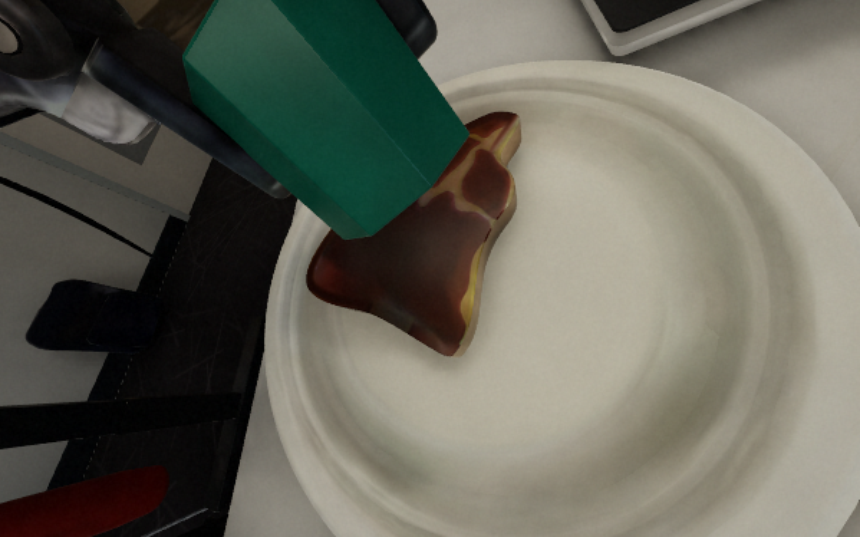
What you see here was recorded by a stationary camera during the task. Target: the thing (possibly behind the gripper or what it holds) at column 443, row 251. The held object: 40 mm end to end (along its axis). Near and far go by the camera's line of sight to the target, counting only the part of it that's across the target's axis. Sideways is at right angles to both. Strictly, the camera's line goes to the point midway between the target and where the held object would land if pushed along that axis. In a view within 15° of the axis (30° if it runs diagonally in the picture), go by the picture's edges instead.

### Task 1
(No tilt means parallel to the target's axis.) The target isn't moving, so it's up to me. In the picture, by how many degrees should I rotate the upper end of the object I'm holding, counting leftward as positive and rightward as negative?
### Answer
-3°
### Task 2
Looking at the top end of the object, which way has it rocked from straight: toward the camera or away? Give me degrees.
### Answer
Away from the camera, 32°
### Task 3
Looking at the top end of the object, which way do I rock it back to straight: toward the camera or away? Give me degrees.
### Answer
Toward the camera, 32°
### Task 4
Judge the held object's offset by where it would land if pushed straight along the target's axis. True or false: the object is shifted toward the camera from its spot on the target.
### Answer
False
